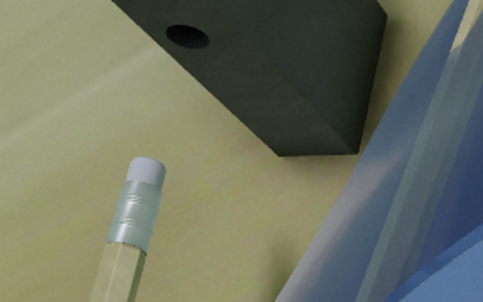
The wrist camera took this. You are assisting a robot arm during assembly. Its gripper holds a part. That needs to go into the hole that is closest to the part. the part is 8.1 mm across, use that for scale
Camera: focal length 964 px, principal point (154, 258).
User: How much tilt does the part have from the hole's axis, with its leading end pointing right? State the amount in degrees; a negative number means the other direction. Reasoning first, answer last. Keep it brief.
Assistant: Leading end at (149, 163)
20 mm back along its center line: (123, 260)
If it were straight, that would be at (122, 262)
The difference has a component of 0.3 px right
At about 5.43 px/mm, that's 0.3 / 5.43 = 0.1 mm
Its tail end leans asin(0.1 / 20) = 0° that way
Final answer: 0
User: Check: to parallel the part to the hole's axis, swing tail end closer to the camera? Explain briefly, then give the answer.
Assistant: If it were straight, the part would be seen about 70° from end-on
It's seen about 66° from end-on
Its tail end leans 70 - 66 = 4° closer to the camera, so its leading end points farther from the camera
Final answer: No
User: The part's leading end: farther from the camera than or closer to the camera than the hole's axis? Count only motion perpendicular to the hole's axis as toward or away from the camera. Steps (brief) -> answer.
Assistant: Leading end at (149, 163), hole at (187, 37)
Gap along the axis ≈ 25.0 mm
Pushed straight in, it lands at (180, 48)
Its miss has a component of 12.4 px farther from the camera
Scale that way ≈ 2.44 px/mm
Offset = 12.4 / 2.44 = 5.1 mm
Final answer: Farther
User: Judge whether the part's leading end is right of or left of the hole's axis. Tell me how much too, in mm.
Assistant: Left, 0.7 mm
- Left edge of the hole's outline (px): (165, 30)
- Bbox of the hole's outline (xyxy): [165, 24, 209, 49]
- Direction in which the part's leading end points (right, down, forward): [0.24, -0.92, 0.32]
